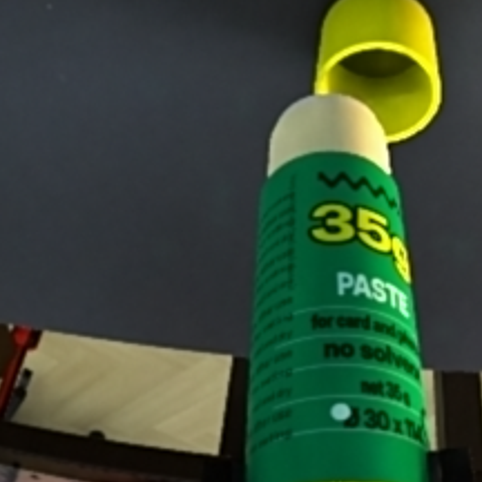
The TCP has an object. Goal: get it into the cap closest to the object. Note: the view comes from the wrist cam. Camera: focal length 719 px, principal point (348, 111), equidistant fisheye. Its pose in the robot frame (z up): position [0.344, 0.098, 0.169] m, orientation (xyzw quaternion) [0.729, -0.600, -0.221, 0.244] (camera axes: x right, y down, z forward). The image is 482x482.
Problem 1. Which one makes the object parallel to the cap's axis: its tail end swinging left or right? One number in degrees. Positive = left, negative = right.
4
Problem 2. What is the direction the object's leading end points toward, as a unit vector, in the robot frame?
[-0.03, 0.06, -1.00]
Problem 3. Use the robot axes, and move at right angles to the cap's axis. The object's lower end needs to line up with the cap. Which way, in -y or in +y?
-y
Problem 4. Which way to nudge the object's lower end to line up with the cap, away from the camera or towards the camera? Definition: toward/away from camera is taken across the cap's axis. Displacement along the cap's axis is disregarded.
Towards
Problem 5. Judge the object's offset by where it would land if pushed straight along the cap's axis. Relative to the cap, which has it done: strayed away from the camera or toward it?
away
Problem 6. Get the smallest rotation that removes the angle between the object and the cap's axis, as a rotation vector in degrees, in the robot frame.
[-4, -2, 0]
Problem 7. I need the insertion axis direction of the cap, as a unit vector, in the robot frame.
[0.00, 0.00, -1.00]
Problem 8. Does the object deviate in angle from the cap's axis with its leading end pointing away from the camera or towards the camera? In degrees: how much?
Away, 1 degree
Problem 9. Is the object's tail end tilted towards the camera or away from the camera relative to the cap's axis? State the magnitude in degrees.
Towards, 1 degree
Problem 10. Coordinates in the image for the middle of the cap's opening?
(377, 94)
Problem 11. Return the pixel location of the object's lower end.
(327, 133)
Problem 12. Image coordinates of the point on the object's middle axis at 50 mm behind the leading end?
(332, 300)
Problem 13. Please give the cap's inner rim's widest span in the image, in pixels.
113 px
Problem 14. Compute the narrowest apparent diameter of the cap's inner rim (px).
89 px
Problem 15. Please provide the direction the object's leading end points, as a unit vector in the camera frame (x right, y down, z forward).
[-0.04, -0.61, 0.79]
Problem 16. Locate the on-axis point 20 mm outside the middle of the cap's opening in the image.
(377, 149)
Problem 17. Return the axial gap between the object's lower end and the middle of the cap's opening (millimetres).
8.8 mm
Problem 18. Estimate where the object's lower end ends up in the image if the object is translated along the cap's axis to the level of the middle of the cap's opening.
(329, 110)
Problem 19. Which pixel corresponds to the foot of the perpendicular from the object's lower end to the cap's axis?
(377, 117)
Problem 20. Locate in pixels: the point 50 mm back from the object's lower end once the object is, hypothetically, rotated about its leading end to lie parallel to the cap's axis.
(314, 303)
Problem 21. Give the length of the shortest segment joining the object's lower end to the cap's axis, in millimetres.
13.0 mm
